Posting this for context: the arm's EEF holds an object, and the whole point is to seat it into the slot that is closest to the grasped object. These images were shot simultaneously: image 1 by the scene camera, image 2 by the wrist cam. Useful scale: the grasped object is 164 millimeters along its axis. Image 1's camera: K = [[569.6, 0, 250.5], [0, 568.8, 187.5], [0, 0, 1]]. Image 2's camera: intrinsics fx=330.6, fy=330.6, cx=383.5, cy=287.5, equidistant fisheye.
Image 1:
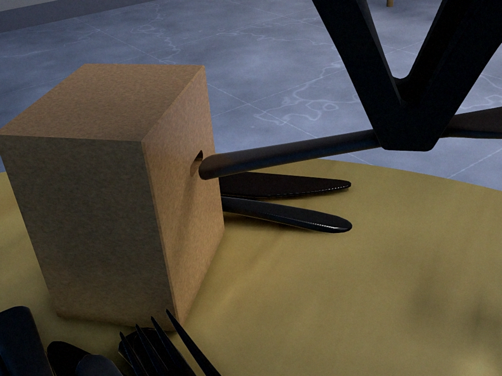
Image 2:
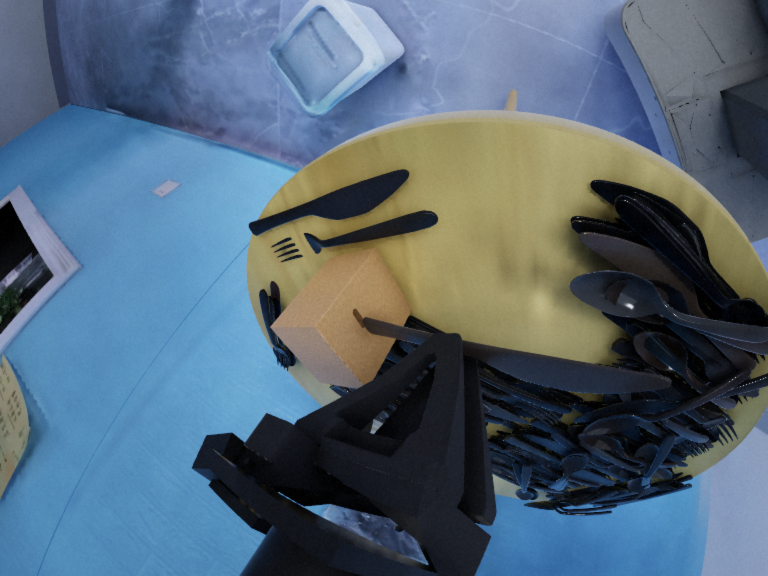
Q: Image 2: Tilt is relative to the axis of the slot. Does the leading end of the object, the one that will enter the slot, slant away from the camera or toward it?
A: away

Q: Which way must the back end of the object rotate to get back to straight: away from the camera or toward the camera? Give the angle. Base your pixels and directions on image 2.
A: Away from the camera, 10.1°

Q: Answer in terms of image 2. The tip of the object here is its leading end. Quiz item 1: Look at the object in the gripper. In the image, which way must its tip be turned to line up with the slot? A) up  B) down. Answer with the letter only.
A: B

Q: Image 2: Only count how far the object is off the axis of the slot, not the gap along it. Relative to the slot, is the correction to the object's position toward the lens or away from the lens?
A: Toward the lens

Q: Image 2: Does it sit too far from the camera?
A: Yes.

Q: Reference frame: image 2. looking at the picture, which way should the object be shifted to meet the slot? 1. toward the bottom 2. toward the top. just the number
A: 2
